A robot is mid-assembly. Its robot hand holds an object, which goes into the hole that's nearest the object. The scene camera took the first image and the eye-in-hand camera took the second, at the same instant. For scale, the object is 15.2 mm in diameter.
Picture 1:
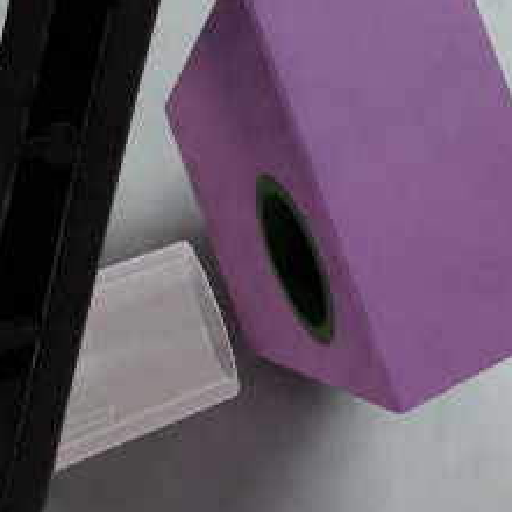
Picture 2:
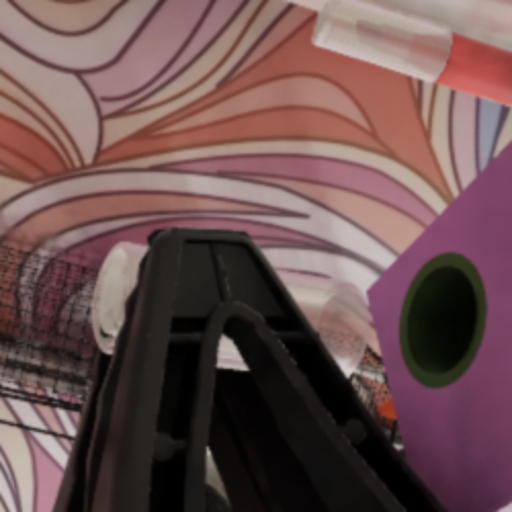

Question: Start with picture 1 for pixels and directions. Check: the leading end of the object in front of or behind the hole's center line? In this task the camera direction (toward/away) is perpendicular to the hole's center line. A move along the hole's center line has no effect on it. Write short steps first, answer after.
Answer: Picture 1: leading end at (209, 316), hole at (292, 259)
Picture 2: leading end at (340, 331), hole at (440, 319)
Let g be the gap along the axis, d the offset away from picture 1's camera, and s the offset downward in picture 1
s ≈ 2.2 mm
In picture 1 it looks 9.2 mm out along the axis: 0.96 g + 0.27 d = 9.2
In picture 2 it looks 4.4 mm across the axis (down is positive): -0.69 d - 0.72 s = 4.4
Solving: g = 12.0 mm, d = -8.7 mm
So: in front
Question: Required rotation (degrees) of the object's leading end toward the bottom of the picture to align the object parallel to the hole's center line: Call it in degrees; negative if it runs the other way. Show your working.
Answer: Leading end at (209, 316)
10 mm back along its center line: (104, 357)
If it were straight, that would be at (105, 360)
The difference has a component of 2.8 px toward the top of the picture
At about 11.25 px/mm, that's 2.8 / 11.25 = 0.2 mm
Its back end leans asin(0.2 / 10) = 1° that way, so its leading end points toward the bottom of the picture
So: -1
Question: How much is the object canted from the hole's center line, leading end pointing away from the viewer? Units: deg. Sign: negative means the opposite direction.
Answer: -1
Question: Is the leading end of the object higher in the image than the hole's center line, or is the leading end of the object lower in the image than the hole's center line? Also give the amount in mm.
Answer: lower, 2.2 mm
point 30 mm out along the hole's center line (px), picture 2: (262, 288)
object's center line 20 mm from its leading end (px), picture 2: (221, 313)
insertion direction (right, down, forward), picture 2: [0.89, 0.16, 0.43]
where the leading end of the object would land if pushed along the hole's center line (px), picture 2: (405, 342)
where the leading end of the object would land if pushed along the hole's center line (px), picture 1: (320, 270)
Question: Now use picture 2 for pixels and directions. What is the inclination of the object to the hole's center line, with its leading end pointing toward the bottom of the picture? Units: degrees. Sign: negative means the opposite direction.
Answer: -1
